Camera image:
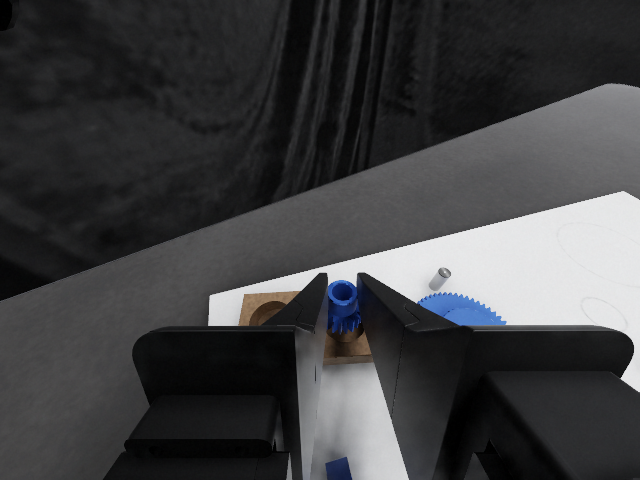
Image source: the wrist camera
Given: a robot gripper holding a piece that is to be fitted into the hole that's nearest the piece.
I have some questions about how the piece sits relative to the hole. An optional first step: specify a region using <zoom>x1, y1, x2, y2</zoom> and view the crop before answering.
<zoom>310, 270, 410, 370</zoom>
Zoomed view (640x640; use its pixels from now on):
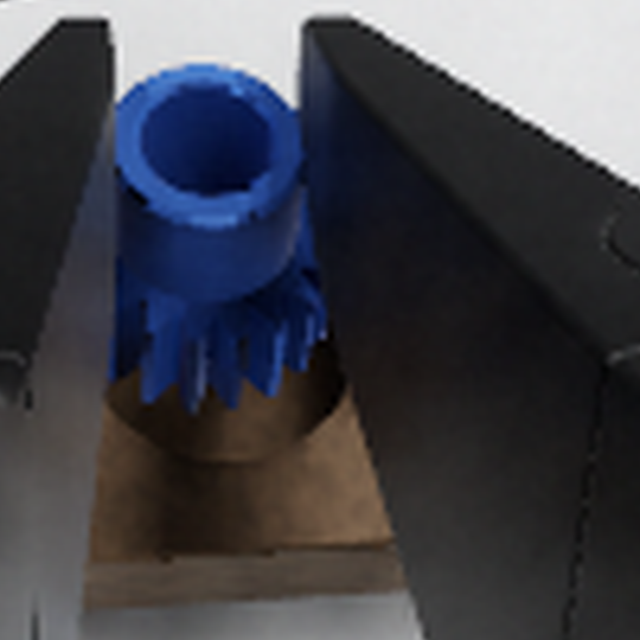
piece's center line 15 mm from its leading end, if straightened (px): [203, 216]
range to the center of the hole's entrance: 13.3 cm
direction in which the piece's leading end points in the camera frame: [0.02, 0.78, 0.62]
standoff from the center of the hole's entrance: 2.9 mm
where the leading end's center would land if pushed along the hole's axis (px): [194, 301]
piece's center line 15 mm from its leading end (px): [204, 182]
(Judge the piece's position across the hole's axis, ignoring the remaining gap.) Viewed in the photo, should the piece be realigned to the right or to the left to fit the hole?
Right
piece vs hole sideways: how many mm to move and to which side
1.9 mm, right
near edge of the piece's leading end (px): [180, 412]
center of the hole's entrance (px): [216, 307]
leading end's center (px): [196, 288]
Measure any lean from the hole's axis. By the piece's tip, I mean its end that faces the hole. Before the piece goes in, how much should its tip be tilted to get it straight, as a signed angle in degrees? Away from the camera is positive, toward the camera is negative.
+11.7°
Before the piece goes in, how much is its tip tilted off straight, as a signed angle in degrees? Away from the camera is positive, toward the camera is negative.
-11.7°
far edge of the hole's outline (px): [231, 173]
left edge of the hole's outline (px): [73, 284]
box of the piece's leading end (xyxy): [66, 181, 327, 412]
